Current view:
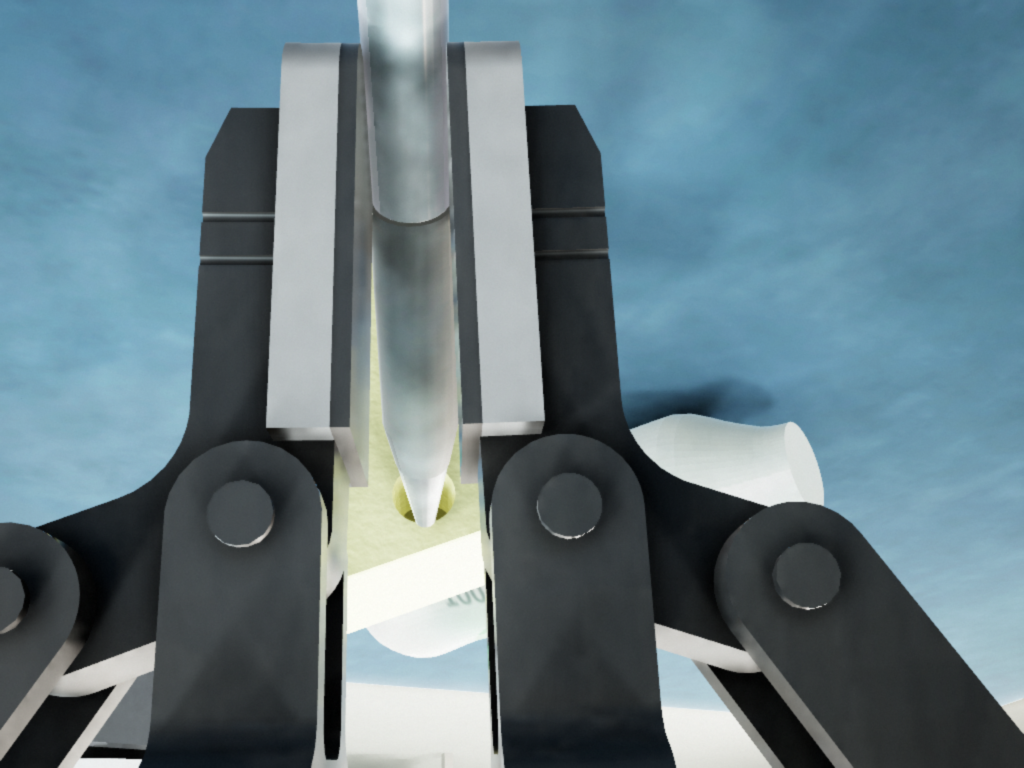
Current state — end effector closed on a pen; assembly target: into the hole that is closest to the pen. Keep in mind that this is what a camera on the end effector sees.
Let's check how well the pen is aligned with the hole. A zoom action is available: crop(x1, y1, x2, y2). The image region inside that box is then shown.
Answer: crop(280, 360, 530, 610)
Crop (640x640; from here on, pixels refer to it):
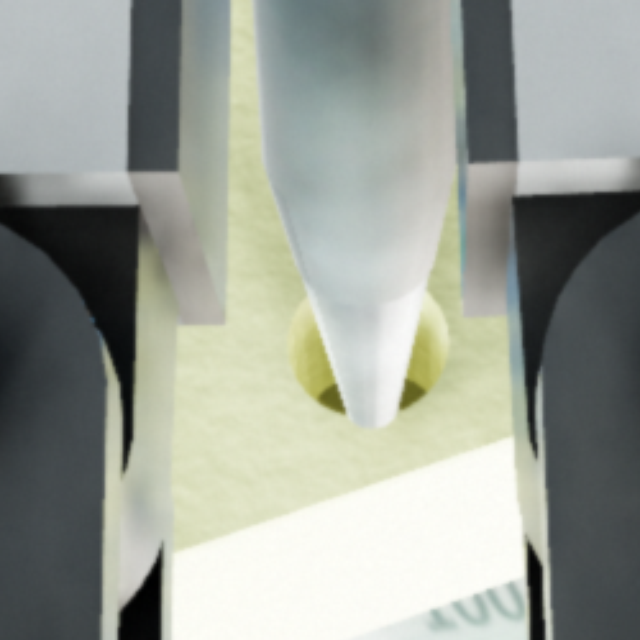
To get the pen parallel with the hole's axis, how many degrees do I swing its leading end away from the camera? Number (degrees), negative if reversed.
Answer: 15
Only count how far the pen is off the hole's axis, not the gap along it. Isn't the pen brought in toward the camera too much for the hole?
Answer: Yes
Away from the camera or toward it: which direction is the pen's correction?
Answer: Away from the camera.
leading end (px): (372, 408)
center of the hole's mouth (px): (368, 342)
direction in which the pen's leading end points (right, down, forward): [-0.03, 0.70, 0.72]
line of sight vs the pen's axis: 38 degrees
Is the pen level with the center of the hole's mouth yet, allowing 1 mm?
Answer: yes
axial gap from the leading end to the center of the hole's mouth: 1 mm
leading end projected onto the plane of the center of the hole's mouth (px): (372, 414)
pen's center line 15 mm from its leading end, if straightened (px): (365, 290)
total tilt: 15 degrees
